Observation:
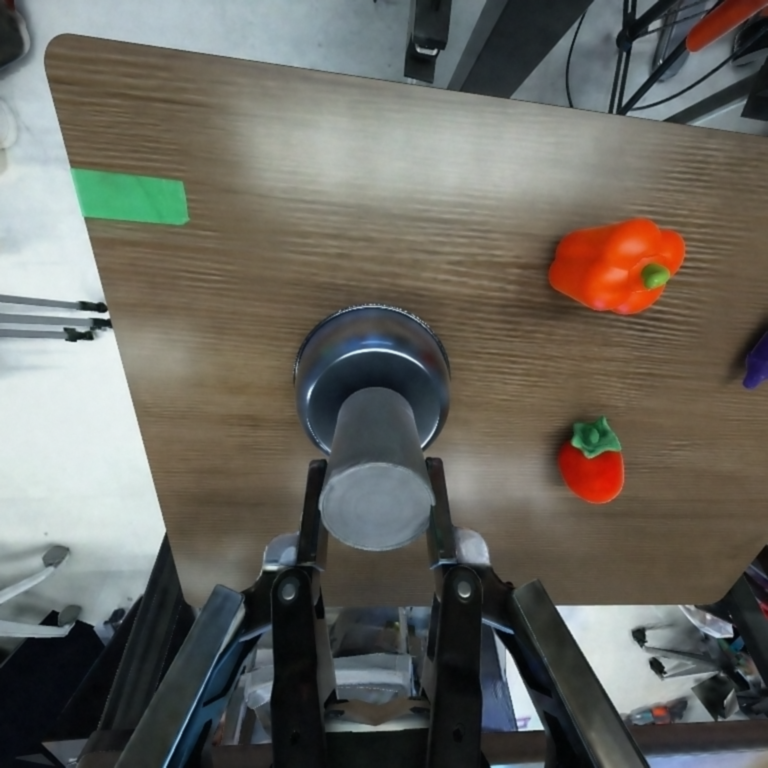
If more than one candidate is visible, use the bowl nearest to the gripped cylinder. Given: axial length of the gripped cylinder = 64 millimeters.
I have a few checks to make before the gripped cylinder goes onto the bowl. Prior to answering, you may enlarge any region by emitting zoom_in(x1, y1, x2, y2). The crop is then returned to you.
zoom_in(150, 250, 450, 550)
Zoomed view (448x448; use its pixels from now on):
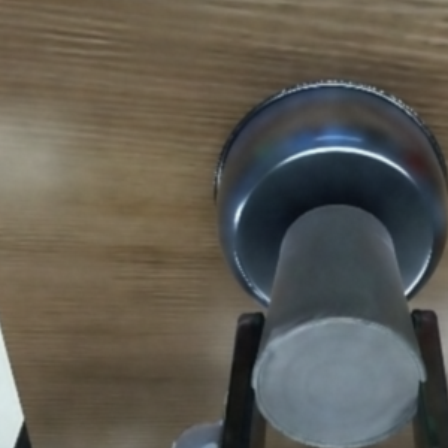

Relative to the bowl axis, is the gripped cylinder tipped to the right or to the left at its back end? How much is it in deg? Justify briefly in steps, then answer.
Leading end at [337, 255]
50 mm back along its center line: [338, 349]
If it were straight, that would be at [343, 348]
The difference has a component of 4.6 px to the left
At about 3.68 px/mm, that's 4.6 / 3.68 = 1.2 mm
Its back end leans asin(1.2 / 50) = 1° that way, so its leading end points to the right
Answer: left, 1°

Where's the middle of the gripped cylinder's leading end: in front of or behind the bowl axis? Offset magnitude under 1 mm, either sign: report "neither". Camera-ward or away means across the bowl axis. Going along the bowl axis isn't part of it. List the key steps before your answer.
Leading end at [337, 255], bowl at [335, 244]
Gap along the axis ≈ 15.2 mm
Pushed straight on, it lands at [336, 237]
Its miss has a component of 7.6 px toward the viewer
Scale that way ≈ 2.17 px/mm
Offset = 7.6 / 2.17 = 3.5 mm
Answer: in front
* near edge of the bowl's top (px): [329, 145]
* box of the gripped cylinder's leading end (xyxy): [280, 204, 394, 302]
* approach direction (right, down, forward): [-0.06, -0.39, 0.92]
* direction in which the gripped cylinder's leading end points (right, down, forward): [-0.03, -0.39, 0.92]
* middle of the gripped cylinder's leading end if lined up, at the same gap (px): [336, 264]
